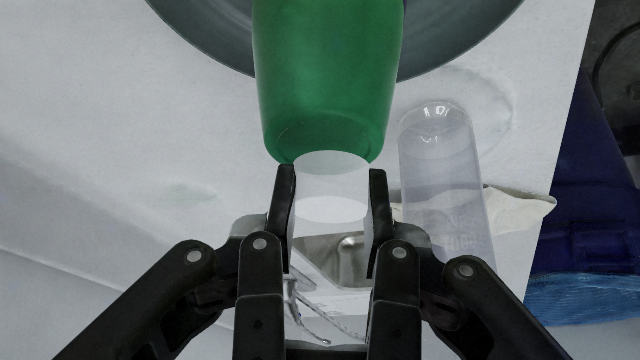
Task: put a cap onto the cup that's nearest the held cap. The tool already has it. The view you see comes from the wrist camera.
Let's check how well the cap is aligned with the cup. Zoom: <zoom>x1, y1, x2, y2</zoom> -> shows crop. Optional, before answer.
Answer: <zoom>270, 30, 500, 260</zoom>
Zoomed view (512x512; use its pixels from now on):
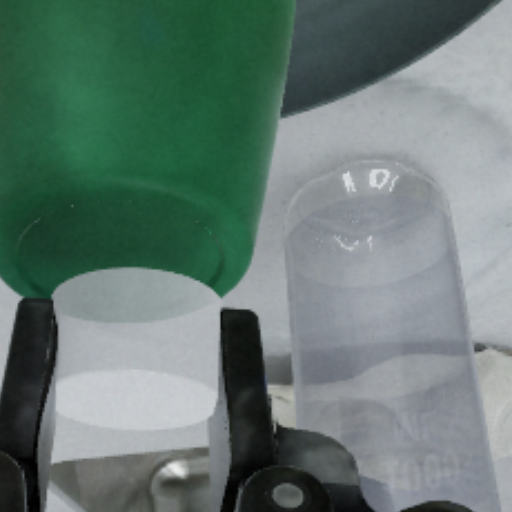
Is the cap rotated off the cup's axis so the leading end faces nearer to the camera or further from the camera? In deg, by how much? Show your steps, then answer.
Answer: If it were straight, the cap would be seen about 60° from end-on
It's seen about 65° from end-on
Its rear end leans 65 - 60 = 5° further from the camera, so its leading end points nearer to the camera
Final answer: 5° nearer
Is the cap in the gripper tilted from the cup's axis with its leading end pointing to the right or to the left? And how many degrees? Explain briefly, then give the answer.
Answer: Leading end at [136, 306]
10 mm back along its center line: [134, 360]
If it were straight, that would be at [135, 358]
The difference has a component of 1.3 px to the left
At about 5.94 px/mm, that's 1.3 / 5.94 = 0.2 mm
Its rear end leans asin(0.2 / 10) = 1° that way, so its leading end points to the right
Final answer: 1° right
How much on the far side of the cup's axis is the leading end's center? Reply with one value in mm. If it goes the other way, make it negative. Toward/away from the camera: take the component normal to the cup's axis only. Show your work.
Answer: Leading end at [136, 306], cup at [118, 259]
Gap along the axis ≈ 17.5 mm
Pushed straight on, it lands at [138, 223]
Its miss has a component of 36.8 px nearer to the camera
Scale that way ≈ 2.99 px/mm
Offset = 36.8 / 2.99 = 12.3 mm
Final answer: -12.3
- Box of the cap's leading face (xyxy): [50, 267, 222, 340]
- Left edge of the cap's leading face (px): [51, 303]
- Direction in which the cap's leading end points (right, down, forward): [0.05, -0.92, 0.39]
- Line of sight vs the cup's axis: 57°
